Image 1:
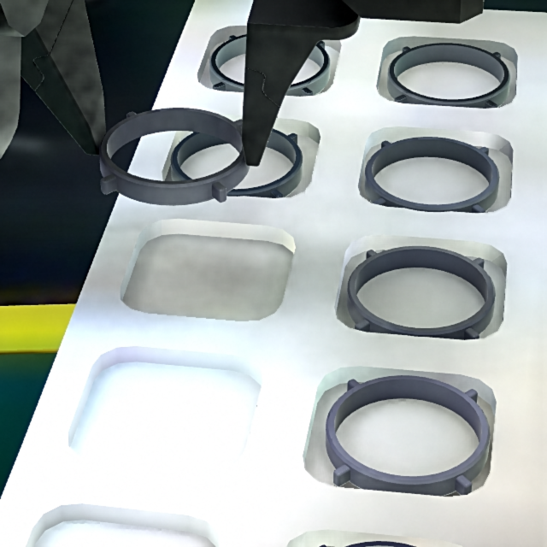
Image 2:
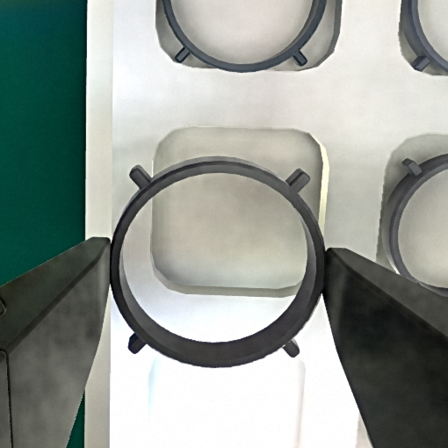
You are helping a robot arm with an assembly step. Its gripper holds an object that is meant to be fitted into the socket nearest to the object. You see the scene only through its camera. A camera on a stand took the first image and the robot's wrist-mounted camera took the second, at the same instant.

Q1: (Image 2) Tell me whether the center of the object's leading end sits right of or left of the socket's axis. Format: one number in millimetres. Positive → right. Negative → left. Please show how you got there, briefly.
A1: Leading end at (215, 256), socket at (237, 213)
Gap along the axis ≈ 37.5 mm
Pushed straight in, it lands at (206, 209)
Its miss has a component of 29.2 px left
Scale that way ≈ 3.35 px/mm
Offset = 29.2 / 3.35 = 8.7 mm
Final answer: -8.7
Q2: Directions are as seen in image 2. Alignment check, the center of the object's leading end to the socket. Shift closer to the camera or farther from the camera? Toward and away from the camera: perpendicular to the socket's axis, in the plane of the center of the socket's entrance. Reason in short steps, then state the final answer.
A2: Image 2: leading end at (215, 256), socket at (237, 213)
Image 1: leading end at (175, 165), socket at (208, 268)
Let g be the gap along the axis, d the offset away from image 2's camera, and s the offset to the right in image 2
s ≈ -8.7 mm
In image 2 it looks 7.1 mm out along the axis: 0.31 g + 0.95 d + 0.09 s = 7.1
In image 1 it looks 32.1 mm out along the axis: 0.81 g - 0.58 d + 0.07 s = 32.1
Solving: g = 37.5 mm, d = -4.0 mm
Final answer: Farther
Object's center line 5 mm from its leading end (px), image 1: (175, 151)
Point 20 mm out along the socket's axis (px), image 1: (206, 216)
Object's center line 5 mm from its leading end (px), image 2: (216, 264)
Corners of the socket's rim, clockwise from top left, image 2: (152, 122), (332, 128), (318, 299), (147, 293)
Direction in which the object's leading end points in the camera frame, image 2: [0.00, -0.14, 0.99]
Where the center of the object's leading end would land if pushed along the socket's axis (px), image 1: (180, 264)
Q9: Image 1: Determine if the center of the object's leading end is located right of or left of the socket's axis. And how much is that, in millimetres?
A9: Left, 9.1 mm
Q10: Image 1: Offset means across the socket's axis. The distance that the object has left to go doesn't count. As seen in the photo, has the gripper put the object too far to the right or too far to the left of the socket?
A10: It has put it too far to the left.
